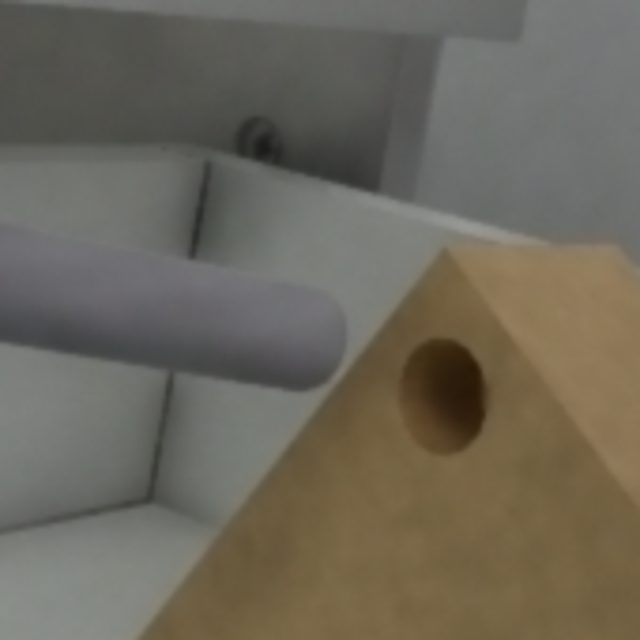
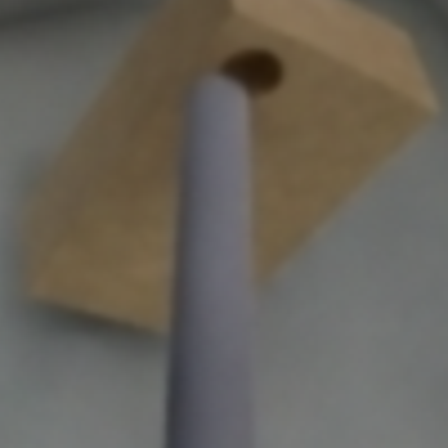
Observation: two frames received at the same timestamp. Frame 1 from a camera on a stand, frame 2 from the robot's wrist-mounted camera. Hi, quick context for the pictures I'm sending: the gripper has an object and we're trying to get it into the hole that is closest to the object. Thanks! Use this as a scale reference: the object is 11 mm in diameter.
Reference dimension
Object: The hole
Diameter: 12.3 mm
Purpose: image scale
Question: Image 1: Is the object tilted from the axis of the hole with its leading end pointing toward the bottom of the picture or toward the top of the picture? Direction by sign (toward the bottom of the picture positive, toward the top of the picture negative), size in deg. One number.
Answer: 10

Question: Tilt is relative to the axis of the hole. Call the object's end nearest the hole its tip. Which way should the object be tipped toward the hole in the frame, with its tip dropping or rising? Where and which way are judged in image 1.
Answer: rising

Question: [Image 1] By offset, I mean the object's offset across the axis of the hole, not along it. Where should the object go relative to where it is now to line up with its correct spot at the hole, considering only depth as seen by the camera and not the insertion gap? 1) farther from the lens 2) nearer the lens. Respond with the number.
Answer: 2

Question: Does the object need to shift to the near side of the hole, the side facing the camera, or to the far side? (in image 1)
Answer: near

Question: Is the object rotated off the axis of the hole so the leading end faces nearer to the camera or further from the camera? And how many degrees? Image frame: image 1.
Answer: 5° nearer

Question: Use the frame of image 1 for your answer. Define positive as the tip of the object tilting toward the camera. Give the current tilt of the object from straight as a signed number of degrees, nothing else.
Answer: 5
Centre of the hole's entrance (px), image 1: [441, 396]
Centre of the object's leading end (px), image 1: [319, 341]
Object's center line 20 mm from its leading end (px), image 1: [165, 313]
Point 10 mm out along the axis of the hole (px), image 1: [376, 400]
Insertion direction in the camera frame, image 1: [0.76, -0.01, 0.65]
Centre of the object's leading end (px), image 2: [215, 95]
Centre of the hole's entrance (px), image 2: [251, 74]
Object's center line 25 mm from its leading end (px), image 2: [214, 172]
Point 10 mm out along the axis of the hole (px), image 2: [259, 105]
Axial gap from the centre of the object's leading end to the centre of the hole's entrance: 11.2 mm
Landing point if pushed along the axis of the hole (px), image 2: [208, 60]
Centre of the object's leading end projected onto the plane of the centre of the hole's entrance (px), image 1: [393, 339]

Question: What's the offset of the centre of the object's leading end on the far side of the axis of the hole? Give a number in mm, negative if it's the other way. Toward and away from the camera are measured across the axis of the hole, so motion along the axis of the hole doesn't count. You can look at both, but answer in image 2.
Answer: -5.5

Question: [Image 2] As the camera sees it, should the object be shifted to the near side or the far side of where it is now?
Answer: the far side

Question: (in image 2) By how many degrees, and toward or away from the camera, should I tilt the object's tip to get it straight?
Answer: 9 degrees, toward the camera.

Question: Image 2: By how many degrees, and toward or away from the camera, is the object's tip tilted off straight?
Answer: 9 degrees, away from the camera.
